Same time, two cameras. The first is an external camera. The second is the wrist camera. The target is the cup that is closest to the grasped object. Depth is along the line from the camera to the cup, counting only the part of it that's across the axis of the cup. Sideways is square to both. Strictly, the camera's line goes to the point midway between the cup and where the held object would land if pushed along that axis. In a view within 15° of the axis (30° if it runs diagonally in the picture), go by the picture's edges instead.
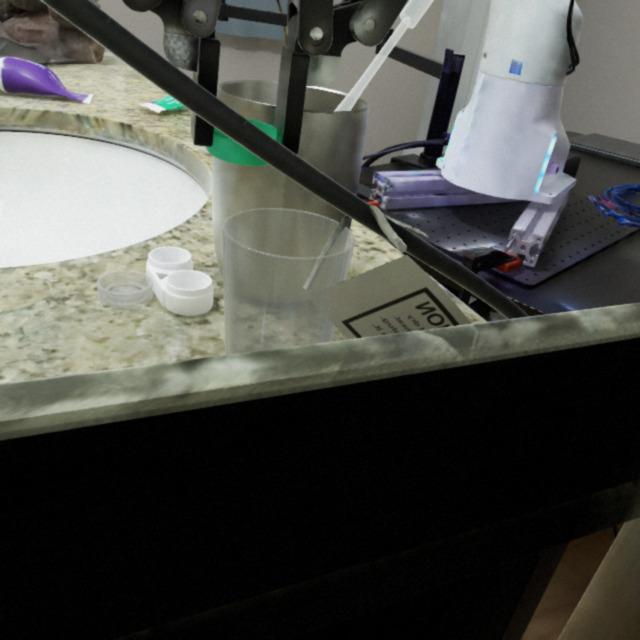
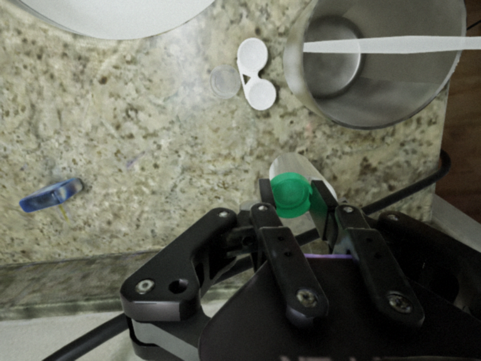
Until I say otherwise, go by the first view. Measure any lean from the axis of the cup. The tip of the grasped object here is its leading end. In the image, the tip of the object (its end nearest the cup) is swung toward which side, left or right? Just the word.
left
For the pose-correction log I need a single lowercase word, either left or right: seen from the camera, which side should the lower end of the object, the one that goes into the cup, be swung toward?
right
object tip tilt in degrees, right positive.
-2.5
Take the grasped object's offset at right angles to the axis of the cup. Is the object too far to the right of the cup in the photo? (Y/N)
N
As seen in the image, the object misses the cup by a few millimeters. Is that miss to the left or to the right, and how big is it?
To the left, 20.9 mm
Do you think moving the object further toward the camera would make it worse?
No
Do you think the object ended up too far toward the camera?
No
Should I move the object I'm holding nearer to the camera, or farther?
I should move it nearer.
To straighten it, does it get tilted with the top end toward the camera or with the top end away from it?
Top away
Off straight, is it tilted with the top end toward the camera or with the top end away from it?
Top toward
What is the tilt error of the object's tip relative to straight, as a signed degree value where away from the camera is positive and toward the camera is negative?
+5.0°
